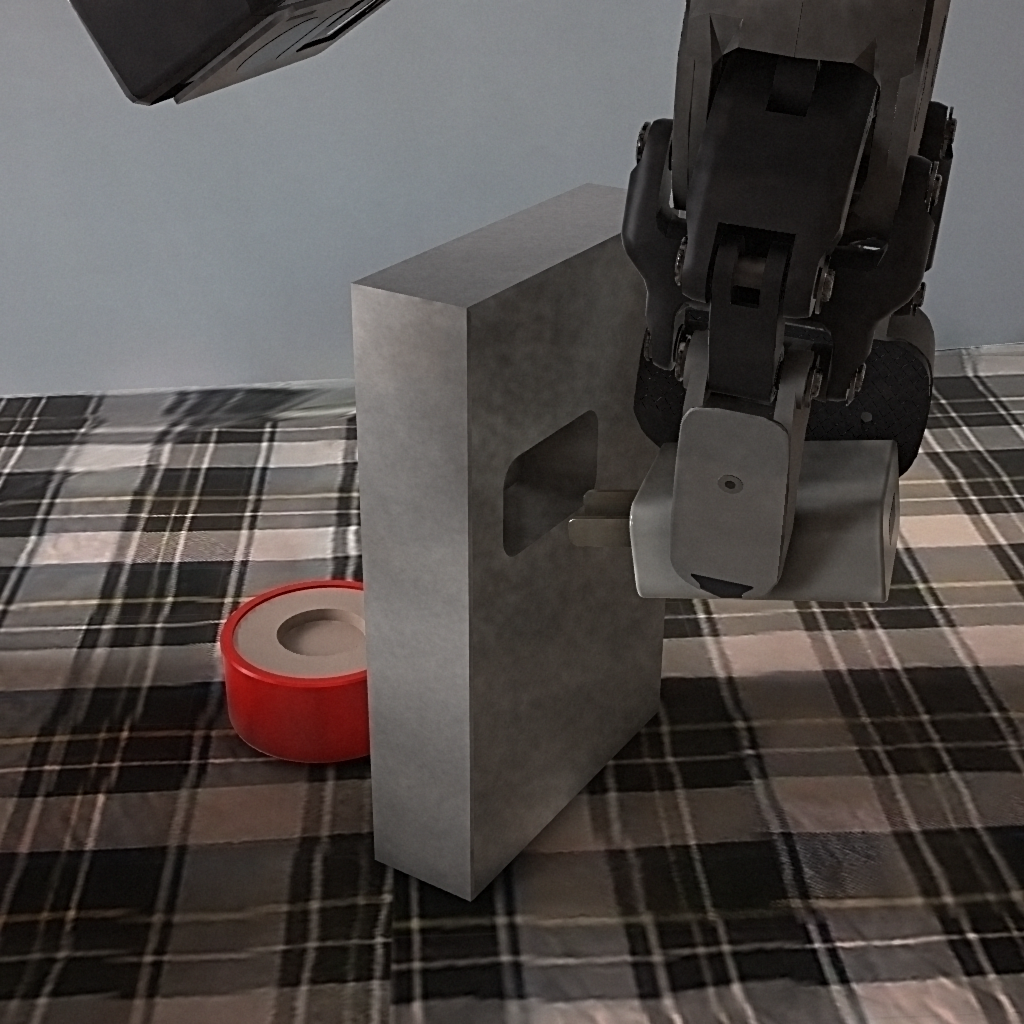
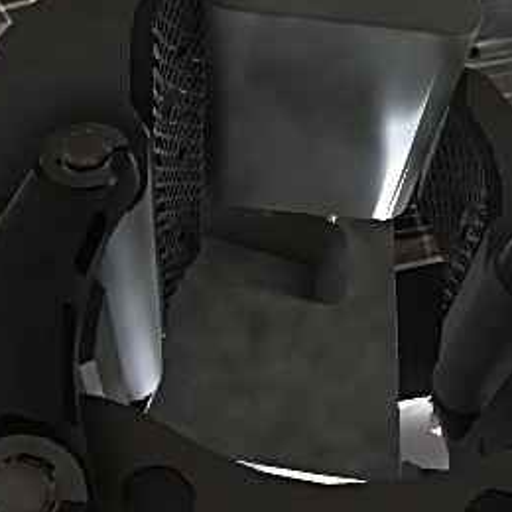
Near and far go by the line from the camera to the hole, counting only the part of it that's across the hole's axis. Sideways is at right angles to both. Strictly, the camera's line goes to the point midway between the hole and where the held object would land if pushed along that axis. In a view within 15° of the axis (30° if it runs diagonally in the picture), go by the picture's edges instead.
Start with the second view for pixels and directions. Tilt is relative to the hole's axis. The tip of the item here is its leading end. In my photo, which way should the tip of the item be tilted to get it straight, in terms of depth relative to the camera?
Toward the camera

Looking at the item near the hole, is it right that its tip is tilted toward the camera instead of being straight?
No

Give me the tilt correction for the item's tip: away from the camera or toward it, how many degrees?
Toward the camera, 13.6°

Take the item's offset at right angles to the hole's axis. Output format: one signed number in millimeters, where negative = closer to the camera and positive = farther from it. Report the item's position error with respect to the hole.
5.5

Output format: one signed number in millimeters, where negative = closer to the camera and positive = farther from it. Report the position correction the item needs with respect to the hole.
-5.5

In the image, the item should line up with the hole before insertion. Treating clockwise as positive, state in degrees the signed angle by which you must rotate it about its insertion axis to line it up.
+2.0°

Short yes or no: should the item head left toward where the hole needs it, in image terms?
Yes

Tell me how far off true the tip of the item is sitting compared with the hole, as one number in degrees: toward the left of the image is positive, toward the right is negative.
-11.2°

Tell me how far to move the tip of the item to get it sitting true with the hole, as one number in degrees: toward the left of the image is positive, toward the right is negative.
11.2°
